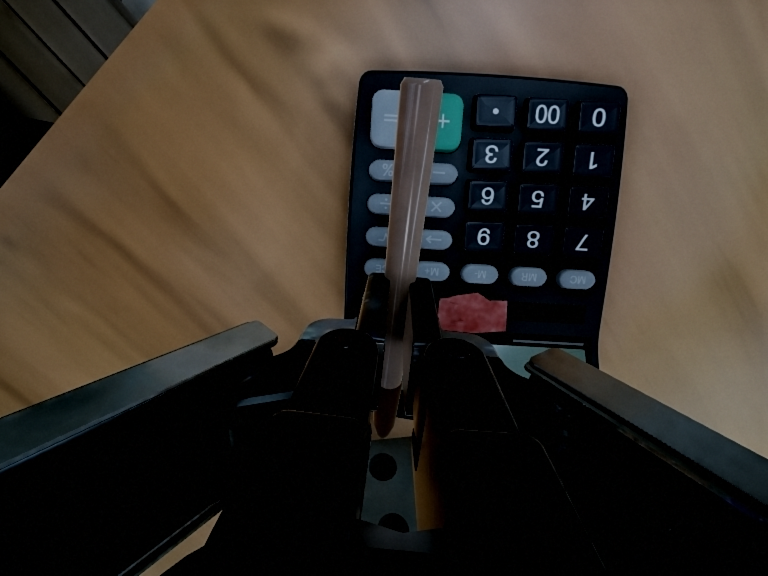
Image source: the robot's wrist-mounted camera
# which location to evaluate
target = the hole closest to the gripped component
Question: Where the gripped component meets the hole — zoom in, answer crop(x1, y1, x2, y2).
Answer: crop(320, 360, 450, 490)
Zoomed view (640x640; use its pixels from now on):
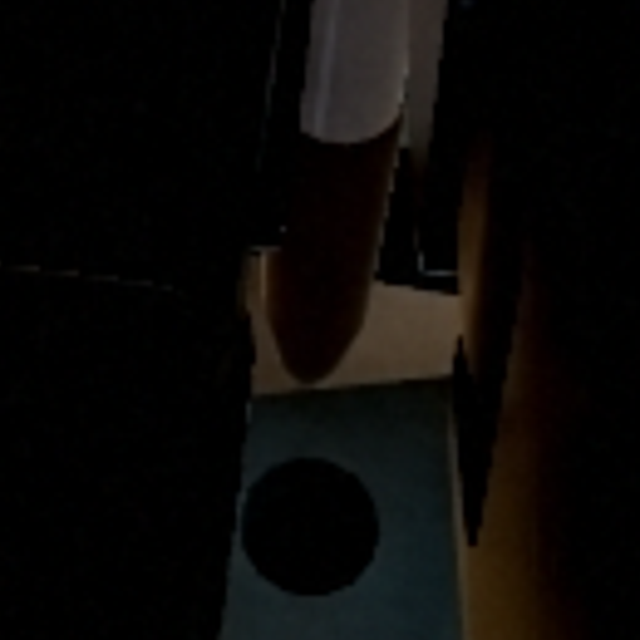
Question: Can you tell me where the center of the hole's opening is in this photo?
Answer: [309, 524]
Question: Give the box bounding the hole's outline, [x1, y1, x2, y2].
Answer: [239, 457, 379, 595]
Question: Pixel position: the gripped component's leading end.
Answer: [306, 376]
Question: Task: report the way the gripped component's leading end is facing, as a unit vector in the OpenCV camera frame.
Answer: [-0.07, 0.85, 0.52]
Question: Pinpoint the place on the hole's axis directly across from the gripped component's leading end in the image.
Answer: [328, 379]
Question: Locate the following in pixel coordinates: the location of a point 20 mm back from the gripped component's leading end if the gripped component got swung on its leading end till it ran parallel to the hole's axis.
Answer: [325, 220]
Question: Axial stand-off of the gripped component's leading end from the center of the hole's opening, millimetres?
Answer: 21.7 mm
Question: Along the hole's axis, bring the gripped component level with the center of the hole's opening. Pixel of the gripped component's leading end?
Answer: [289, 520]
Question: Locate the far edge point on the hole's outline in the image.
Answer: [317, 458]
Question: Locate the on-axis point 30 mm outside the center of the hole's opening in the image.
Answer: [336, 318]
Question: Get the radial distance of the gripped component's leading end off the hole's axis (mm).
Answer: 1.8
